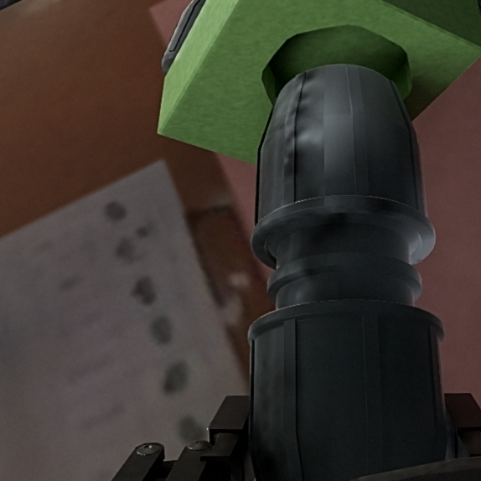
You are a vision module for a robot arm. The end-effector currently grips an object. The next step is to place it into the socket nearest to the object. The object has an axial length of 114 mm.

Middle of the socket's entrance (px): (337, 83)
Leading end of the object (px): (338, 100)
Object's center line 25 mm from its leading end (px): (340, 176)
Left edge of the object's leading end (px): (277, 103)
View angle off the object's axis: 54°
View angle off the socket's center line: 47°
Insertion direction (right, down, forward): [-0.01, -0.86, 0.52]
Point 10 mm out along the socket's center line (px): (338, 110)
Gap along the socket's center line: 2.7 mm
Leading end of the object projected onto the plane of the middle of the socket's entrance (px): (337, 93)
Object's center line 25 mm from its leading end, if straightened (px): (341, 172)

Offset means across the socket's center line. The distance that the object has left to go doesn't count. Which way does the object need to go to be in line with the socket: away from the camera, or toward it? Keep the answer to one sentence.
It needs to go toward the camera.

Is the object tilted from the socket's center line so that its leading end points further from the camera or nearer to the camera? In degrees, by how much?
5° nearer

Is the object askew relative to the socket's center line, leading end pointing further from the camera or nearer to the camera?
Nearer

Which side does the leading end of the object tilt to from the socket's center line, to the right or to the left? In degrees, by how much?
0°
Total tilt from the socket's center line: 5°
